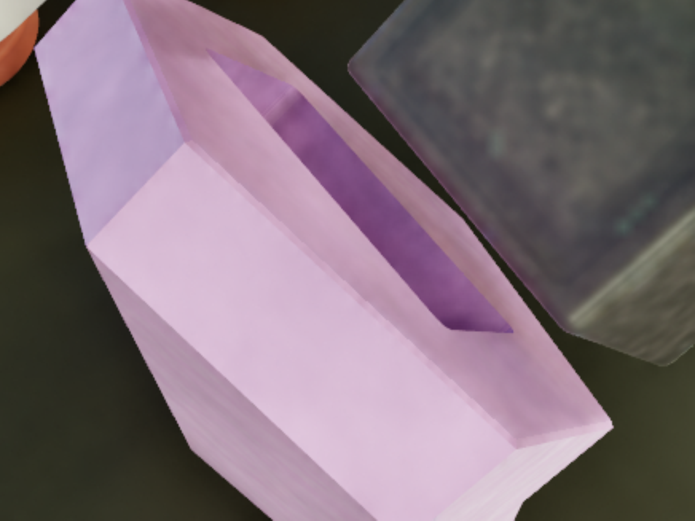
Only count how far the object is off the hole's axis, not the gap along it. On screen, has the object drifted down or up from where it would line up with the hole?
Down
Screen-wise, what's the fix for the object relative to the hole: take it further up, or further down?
Take it further up on the screen.
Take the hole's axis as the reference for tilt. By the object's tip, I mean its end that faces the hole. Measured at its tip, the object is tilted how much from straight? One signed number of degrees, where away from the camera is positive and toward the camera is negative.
+3°
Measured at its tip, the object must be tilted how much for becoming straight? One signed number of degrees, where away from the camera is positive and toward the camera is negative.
-3°
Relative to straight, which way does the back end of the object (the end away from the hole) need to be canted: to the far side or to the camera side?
Far side
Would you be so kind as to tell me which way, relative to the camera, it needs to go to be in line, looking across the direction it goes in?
Away from the camera
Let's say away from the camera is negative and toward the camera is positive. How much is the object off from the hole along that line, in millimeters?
+5 mm
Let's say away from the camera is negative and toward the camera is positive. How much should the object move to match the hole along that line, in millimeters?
-5 mm
